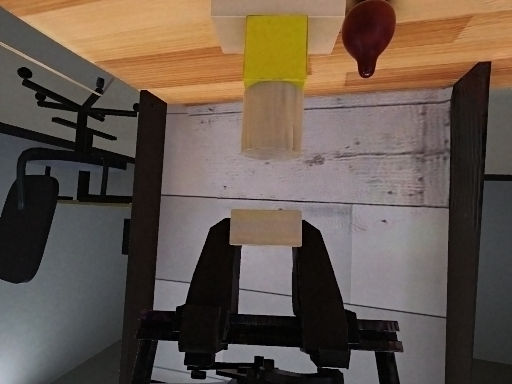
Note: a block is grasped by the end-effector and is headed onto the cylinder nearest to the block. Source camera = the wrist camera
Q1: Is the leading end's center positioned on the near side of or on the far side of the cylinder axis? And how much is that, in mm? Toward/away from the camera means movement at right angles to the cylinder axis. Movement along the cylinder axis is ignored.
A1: Unclear from this view: probably between 5 mm to the near side and 6 mm to the far side. A closer look or another angle would help.

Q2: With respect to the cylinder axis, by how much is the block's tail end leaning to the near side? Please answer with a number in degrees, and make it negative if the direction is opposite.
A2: +9

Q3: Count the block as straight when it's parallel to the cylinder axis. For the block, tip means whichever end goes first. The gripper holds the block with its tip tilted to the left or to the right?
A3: The tip is tilted to the left.

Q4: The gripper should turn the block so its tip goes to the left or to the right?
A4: So the tip goes to the right.

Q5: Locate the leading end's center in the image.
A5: (266, 213)

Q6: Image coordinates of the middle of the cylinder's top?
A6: (270, 155)

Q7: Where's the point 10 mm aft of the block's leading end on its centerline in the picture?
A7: (266, 235)

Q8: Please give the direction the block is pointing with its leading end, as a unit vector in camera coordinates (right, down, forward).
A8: [0.03, -0.98, 0.20]

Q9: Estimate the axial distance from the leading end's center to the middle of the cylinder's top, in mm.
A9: 28 mm

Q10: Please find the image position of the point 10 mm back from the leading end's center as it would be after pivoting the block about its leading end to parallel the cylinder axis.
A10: (265, 235)

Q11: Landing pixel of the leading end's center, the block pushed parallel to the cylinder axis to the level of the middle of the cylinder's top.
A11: (269, 154)

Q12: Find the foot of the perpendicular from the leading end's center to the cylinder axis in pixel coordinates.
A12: (268, 213)
